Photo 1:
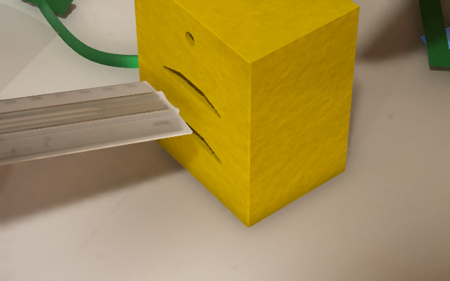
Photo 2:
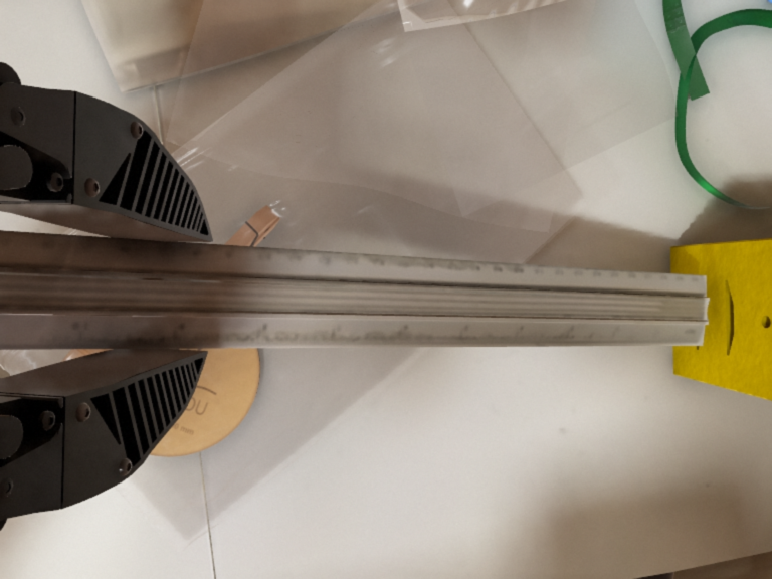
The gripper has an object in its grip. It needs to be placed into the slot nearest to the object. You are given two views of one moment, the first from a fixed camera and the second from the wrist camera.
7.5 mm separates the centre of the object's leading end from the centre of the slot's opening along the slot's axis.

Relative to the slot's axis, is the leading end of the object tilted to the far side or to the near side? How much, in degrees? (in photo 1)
11° to the far side
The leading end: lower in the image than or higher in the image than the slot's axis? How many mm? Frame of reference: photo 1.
1.5 mm lower
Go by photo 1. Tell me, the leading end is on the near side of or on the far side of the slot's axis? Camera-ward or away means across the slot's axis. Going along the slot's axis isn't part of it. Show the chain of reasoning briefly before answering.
Photo 1: leading end at [169, 104], slot at [191, 87]
Photo 2: leading end at [705, 310], slot at [729, 318]
Let g be the gap along the axis, d the offset away from photo 1's camera, and s the offset downward in photo 1
s ≈ 1.5 mm
In photo 1 it looks 9.6 mm out along the axis: 0.9 g + 0.43 d = 9.6
In photo 2 it looks -3.8 mm across the axis (down is positive): -0.74 d + 0.68 s = -3.8
Solving: g = 7.6 mm, d = 6.5 mm
Final answer: Far side
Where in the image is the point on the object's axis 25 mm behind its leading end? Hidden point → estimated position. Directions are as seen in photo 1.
[109, 112]
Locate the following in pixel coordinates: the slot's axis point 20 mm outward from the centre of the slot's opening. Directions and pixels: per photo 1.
[144, 111]
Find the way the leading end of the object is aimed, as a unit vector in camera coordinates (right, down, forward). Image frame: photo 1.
[0.79, -0.14, 0.59]
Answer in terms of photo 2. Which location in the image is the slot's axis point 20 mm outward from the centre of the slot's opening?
[687, 320]
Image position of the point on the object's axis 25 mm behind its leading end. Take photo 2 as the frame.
[666, 309]
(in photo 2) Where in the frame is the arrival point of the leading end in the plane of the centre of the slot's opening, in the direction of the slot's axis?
[721, 310]
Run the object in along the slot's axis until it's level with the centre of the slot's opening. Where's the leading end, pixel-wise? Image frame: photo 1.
[186, 95]
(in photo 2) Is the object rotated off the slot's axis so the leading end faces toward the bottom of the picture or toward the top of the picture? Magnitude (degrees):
3° down
